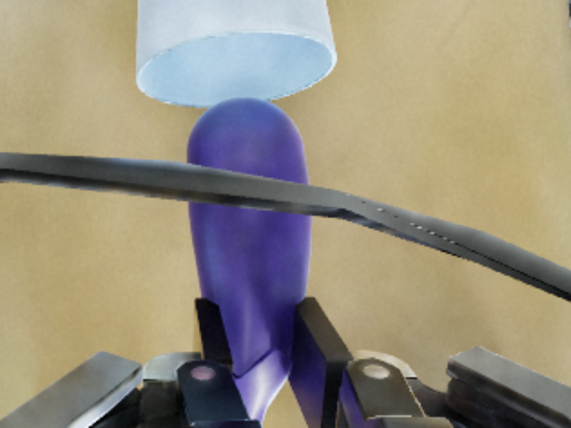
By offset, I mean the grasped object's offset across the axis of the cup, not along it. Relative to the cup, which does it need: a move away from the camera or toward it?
toward
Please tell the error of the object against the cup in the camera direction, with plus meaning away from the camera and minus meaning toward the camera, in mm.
+10.1 mm
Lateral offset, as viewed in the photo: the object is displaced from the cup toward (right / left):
Right
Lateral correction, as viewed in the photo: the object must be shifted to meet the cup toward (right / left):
Left
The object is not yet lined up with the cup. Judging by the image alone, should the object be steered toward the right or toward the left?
Toward the left
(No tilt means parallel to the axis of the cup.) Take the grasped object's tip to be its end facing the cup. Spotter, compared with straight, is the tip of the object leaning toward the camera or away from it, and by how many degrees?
Toward the camera, 3°
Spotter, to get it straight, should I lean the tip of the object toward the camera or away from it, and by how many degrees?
Away from the camera, 3°
